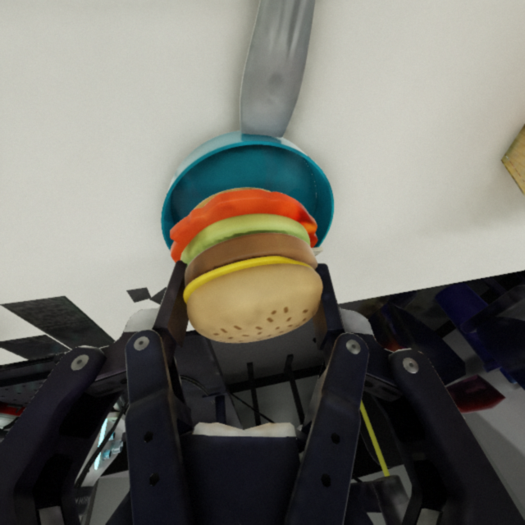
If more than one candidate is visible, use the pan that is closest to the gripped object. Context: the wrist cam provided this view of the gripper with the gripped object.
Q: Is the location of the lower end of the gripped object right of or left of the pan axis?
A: left
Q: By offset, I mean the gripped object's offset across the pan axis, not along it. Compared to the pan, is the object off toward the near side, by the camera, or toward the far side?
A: Toward the near side, 17 mm.
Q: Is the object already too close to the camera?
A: Yes
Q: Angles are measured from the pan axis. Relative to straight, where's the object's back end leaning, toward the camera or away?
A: It's leaning away from the camera.
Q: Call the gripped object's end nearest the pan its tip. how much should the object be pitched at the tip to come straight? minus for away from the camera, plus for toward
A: -14°
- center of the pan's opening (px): (252, 231)
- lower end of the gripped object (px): (239, 224)
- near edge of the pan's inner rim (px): (235, 146)
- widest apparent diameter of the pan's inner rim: 169 px
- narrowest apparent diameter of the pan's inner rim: 135 px
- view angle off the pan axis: 41°
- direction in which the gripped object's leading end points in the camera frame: [-0.20, -0.87, 0.45]
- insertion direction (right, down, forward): [-0.19, -0.73, 0.66]
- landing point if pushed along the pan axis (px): (237, 212)
